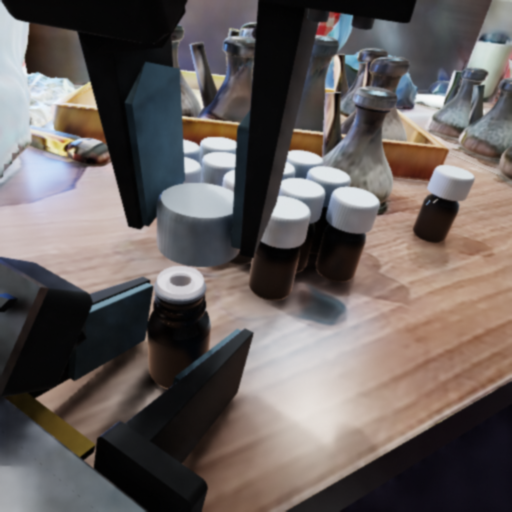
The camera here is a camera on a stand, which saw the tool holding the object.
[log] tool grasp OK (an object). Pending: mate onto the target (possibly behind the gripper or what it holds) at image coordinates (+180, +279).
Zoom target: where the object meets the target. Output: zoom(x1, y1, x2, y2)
zoom(80, 190, 260, 370)
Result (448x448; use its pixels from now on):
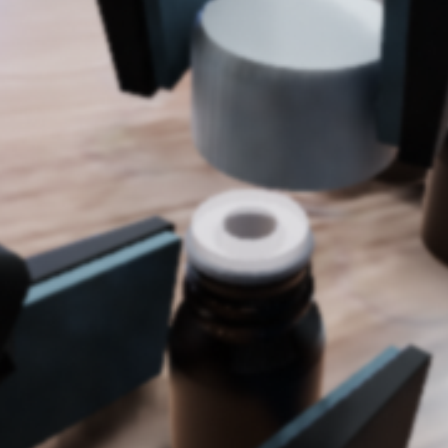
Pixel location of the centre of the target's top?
(250, 222)
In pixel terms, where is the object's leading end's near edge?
(297, 192)
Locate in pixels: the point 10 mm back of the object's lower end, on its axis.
(300, 65)
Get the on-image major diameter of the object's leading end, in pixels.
210
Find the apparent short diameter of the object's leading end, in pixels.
109
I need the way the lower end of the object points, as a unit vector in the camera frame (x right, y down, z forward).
[-0.13, 0.83, 0.54]
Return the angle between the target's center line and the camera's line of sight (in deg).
52
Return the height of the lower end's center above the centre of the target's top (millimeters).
19.7
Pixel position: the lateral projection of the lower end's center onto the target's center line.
(253, 107)
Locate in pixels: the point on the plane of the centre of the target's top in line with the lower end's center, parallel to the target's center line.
(291, 248)
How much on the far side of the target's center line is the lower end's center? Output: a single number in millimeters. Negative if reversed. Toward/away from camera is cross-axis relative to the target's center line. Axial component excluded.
-5.8
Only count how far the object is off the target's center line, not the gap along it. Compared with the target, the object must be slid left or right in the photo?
Left
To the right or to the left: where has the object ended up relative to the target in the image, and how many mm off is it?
To the right, 5.9 mm
